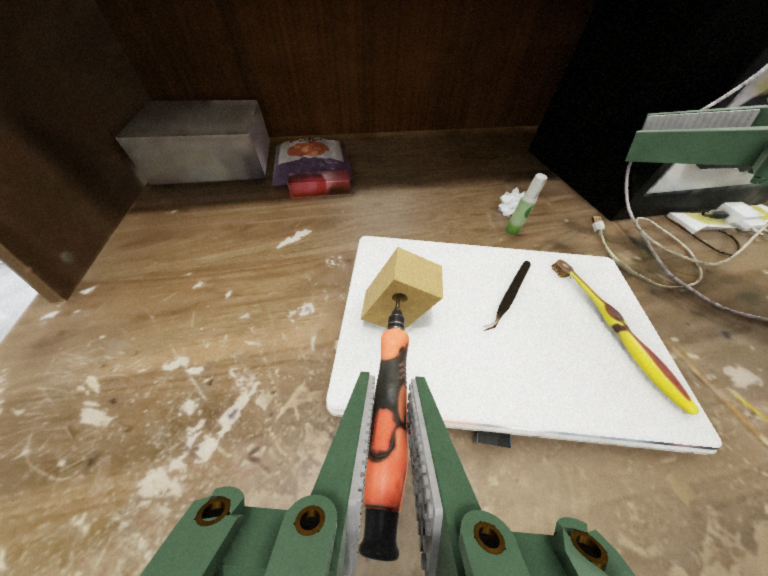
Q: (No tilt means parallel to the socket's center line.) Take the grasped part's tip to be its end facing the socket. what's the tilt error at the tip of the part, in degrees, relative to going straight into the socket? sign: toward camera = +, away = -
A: -5°

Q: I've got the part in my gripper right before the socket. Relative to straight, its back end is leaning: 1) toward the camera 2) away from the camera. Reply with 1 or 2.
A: 1

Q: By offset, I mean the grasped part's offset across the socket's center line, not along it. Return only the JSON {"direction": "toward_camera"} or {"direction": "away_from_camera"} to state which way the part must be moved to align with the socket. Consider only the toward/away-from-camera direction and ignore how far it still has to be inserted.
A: {"direction": "away_from_camera"}

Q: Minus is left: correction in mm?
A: 1.1 mm

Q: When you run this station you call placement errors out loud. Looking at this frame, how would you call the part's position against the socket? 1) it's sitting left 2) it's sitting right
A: 1

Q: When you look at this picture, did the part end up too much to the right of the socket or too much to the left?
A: left
